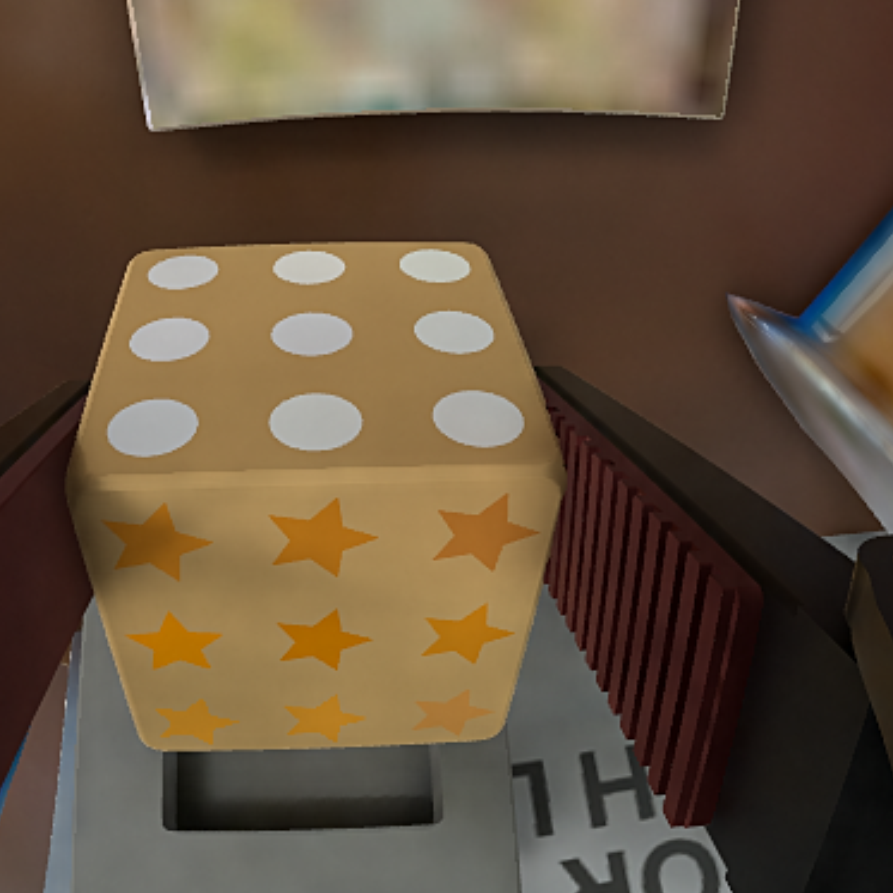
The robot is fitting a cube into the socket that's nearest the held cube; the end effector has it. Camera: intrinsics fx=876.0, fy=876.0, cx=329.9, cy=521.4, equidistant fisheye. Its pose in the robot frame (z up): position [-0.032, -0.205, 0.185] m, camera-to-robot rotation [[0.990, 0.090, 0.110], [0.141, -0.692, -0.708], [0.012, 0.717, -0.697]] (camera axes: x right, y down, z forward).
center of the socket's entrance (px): [298, 694]
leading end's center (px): [317, 612]
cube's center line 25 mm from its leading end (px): [315, 507]
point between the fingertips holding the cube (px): [315, 446]
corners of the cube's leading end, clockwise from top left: [170, 506], [455, 498], [502, 743], [142, 755]
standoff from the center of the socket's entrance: 35 mm
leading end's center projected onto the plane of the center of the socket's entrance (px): [319, 670]
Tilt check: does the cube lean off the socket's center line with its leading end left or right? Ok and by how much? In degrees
2° left
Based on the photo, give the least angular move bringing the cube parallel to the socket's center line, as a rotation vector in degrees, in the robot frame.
[19, 3, 0]
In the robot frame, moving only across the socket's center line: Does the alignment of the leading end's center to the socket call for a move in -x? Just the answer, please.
yes
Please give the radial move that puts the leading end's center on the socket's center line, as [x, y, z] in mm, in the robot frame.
[-4.1, -2.2, 4.9]
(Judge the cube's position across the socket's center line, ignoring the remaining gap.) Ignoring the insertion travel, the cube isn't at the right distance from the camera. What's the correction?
Bring it closer to the camera.
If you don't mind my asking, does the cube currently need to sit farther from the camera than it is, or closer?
closer
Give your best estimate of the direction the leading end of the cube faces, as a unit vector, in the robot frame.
[0.14, -0.99, 0.02]
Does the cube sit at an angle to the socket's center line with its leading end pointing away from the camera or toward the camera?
toward
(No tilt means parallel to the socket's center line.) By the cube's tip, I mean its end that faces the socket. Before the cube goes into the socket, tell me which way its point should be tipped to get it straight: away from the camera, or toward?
Away
